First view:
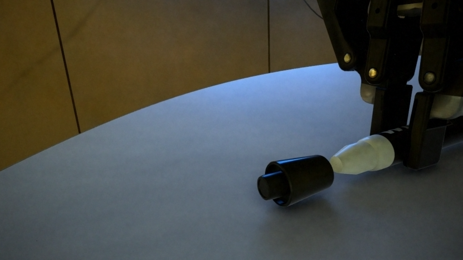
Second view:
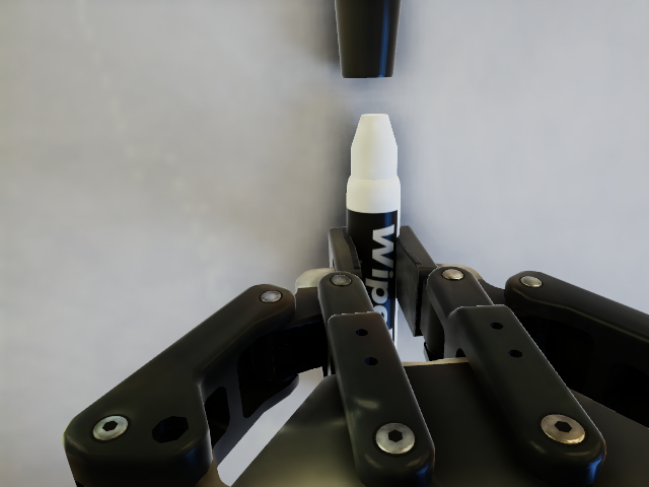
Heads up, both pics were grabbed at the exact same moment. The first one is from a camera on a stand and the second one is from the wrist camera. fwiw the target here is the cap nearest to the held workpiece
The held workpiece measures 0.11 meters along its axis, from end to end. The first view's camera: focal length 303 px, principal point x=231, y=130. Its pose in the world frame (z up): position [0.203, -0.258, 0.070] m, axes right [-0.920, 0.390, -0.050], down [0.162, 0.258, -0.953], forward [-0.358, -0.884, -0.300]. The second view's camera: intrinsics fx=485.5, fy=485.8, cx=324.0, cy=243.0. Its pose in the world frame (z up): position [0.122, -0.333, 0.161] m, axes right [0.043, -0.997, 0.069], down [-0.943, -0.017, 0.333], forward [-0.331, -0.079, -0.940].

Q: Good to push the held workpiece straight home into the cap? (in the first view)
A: Not yet. Move the held workpiece 1 mm down in the image and 2 mm closer to the camera. Then guide it straight in.
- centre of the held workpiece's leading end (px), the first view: x=336, y=164
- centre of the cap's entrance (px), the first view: x=321, y=171
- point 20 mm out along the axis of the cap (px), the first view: x=353, y=162
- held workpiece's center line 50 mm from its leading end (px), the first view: x=407, y=142
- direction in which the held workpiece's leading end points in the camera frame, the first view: [-0.89, 0.19, -0.41]
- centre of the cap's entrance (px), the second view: x=367, y=76
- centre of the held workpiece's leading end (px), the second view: x=374, y=114
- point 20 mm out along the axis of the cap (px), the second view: x=366, y=144
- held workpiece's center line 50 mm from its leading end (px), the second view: x=372, y=267
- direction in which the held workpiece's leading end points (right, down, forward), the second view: [-0.02, -0.95, -0.32]
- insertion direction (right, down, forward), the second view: [-0.02, -0.94, -0.35]
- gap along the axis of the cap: 11 mm
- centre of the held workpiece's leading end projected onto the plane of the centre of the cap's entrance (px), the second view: x=375, y=75
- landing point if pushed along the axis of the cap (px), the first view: x=317, y=169
